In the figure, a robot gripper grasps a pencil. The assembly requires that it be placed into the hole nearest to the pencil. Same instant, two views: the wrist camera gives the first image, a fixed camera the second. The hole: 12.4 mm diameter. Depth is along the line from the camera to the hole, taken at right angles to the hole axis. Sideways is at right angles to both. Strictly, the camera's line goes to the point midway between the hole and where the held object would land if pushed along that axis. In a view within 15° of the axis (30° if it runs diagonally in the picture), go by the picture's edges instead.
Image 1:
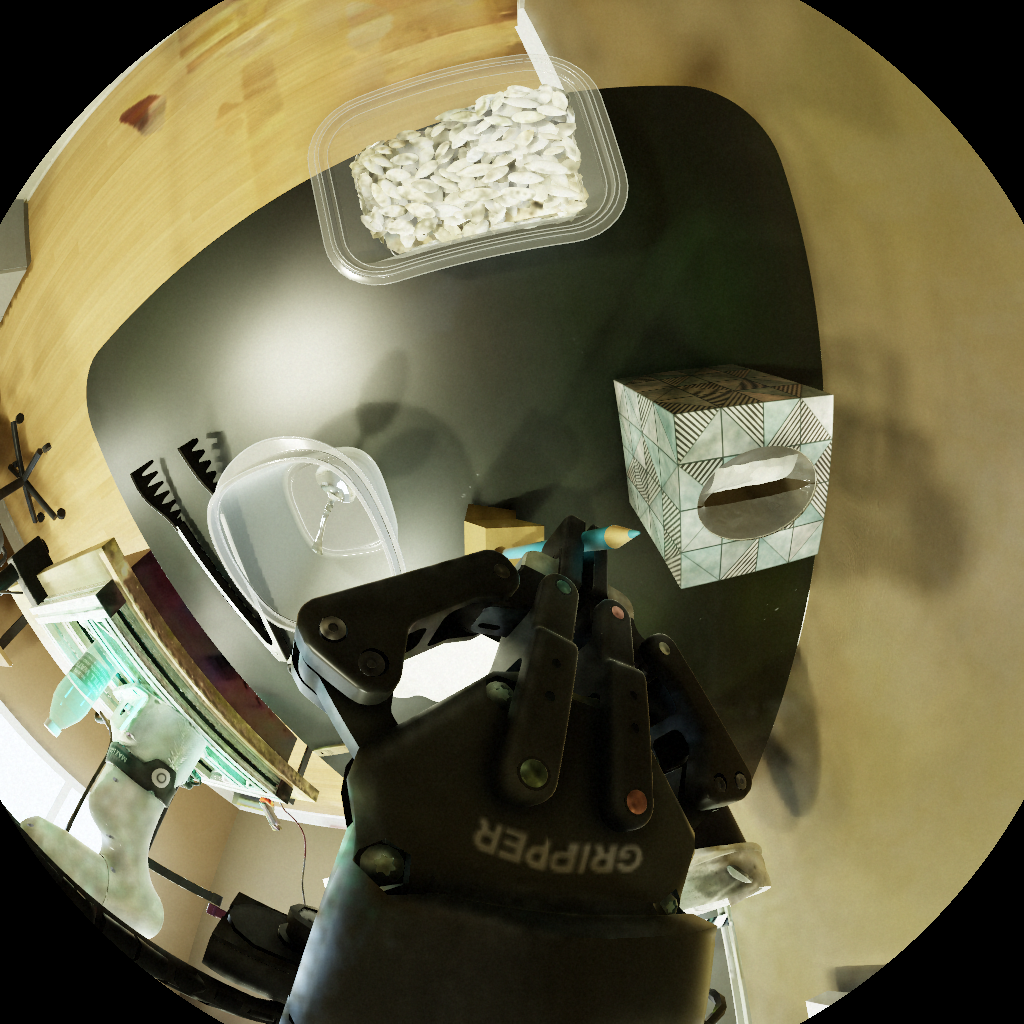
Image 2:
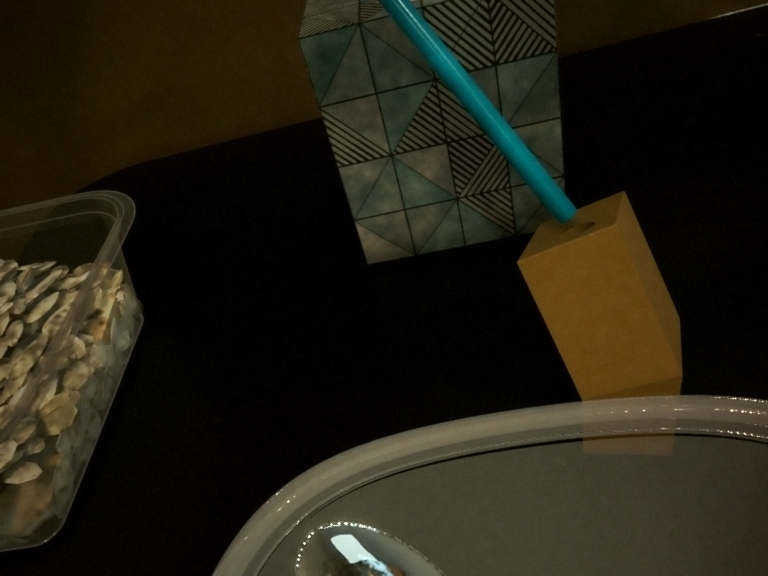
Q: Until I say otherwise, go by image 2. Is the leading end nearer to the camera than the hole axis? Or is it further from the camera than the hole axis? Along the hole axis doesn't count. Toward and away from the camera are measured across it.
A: Further
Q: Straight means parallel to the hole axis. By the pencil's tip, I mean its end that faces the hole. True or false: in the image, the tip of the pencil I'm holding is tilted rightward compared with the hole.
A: True
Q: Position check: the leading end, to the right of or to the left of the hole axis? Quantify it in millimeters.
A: 0.6 mm left
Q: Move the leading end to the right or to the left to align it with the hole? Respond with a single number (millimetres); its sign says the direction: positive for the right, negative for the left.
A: 0.6
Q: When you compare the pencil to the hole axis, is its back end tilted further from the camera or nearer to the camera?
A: Nearer
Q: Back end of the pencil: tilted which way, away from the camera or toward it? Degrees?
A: Toward the camera, 6°
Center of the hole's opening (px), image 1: x=500, y=555
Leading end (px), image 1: x=507, y=553
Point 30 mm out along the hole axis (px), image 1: x=517, y=563
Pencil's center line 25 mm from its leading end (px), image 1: x=515, y=552
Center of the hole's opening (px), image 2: x=576, y=230
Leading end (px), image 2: x=569, y=217
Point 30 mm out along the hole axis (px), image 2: x=539, y=147
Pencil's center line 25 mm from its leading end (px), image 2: x=522, y=160
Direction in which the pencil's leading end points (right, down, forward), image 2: [0.66, 0.72, 0.19]
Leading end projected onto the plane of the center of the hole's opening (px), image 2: x=574, y=229
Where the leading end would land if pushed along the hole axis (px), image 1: x=505, y=552
